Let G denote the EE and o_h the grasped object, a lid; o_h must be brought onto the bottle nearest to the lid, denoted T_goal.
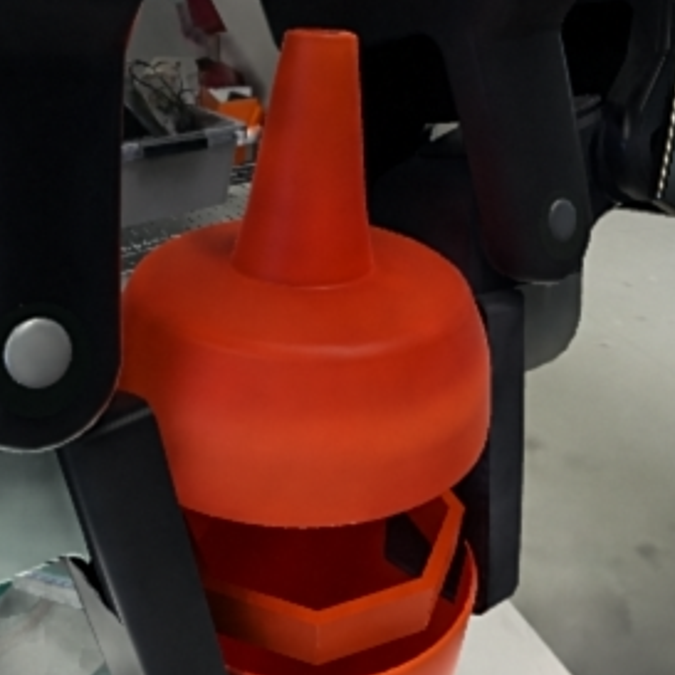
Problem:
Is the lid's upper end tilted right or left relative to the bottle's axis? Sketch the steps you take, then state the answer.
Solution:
Lower end at (294, 397)
30 mm back along its center line: (311, 62)
If it were straight, that would be at (298, 62)
The difference has a component of 13.6 px right
At about 14.28 px/mm, that's 13.6 / 14.28 = 1.0 mm
Its upper end leans asin(1.0 / 30) = 2° that way, so its lower end points left
So: Right
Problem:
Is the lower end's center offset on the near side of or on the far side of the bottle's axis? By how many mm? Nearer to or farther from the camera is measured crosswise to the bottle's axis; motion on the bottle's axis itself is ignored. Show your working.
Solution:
Lower end at (294, 397), bottle at (315, 505)
Gap along the axis ≈ 10.8 mm
Pushed straight on, it lands at (294, 486)
Its miss has a component of 19.2 px to the far side
Scale that way ≈ 6.73 px/mm
Offset = 19.2 / 6.73 = 2.9 mm
So: 2.9 mm to the far side
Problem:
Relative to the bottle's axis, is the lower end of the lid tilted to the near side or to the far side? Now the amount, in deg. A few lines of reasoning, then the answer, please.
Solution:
Lower end at (294, 397)
30 mm back along its center line: (311, 62)
If it were straight, that would be at (298, 62)
The difference has a component of 0.3 px to the near side
At about 1.79 px/mm, that's 0.3 / 1.79 = 0.2 mm
Its upper end leans asin(0.2 / 30) = 0° that way
So: 0 deg
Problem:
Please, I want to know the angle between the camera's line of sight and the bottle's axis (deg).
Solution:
47
